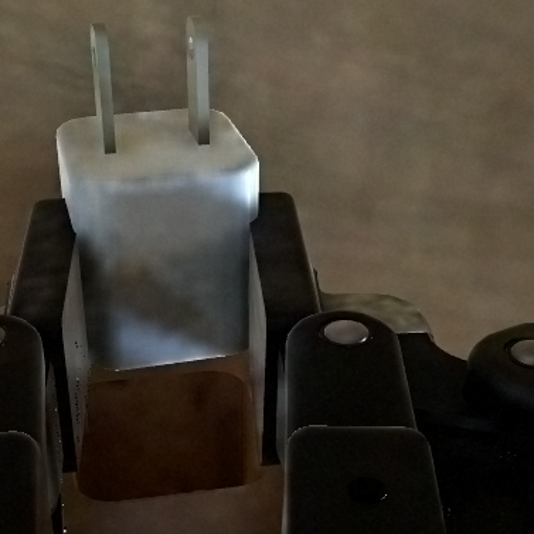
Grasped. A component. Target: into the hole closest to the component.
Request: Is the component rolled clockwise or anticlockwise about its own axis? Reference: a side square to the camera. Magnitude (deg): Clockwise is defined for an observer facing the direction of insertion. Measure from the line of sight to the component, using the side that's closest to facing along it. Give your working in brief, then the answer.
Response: Across its leading end, its midline runs from (79, 331) to (242, 310)
Square to the camera, that would run from (78, 324) to (244, 316)
So it's rolled about 9° anticlockwise
Answer: 9° anticlockwise

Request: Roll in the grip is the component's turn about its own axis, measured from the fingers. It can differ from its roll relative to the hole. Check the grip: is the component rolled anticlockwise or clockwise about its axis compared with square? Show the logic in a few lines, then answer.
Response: Across its leading end, its midline runs from (79, 331) to (242, 310)
Square in the fingers, that would run from (78, 323) to (245, 317)
So it's rolled about 11° anticlockwise
Answer: anticlockwise

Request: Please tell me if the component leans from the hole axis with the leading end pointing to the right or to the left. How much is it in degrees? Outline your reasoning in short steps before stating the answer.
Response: Leading end at (162, 320)
30 mm back along its center line: (152, 128)
If it were straight, that would be at (154, 129)
The difference has a component of 1.1 px to the left
At about 7.48 px/mm, that's 1.1 / 7.48 = 0.1 mm
Its back end leans asin(0.1 / 30) = 0° that way
Answer: 0°

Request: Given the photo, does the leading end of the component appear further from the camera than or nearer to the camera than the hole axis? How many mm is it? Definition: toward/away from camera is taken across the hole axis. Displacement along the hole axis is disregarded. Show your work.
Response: Leading end at (162, 320), hole at (165, 430)
Gap along the axis ≈ 18.6 mm
Pushed straight in, it lands at (166, 420)
Its miss has a component of 10.0 px further from the camera
Scale that way ≈ 3.84 px/mm
Offset = 10.0 / 3.84 = 2.6 mm
Answer: 2.6 mm further

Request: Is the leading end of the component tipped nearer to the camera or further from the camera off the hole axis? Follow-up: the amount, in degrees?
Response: 1° nearer

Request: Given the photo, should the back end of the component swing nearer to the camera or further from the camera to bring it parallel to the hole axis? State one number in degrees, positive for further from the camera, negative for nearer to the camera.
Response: -1

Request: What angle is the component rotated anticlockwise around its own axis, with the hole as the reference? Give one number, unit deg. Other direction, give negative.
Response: 4

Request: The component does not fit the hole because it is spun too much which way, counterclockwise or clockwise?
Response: counterclockwise

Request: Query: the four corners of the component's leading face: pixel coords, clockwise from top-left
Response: (70, 290), (223, 272), (265, 354), (89, 378)

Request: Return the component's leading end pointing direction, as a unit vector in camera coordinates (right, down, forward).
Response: [0.01, 0.86, 0.52]
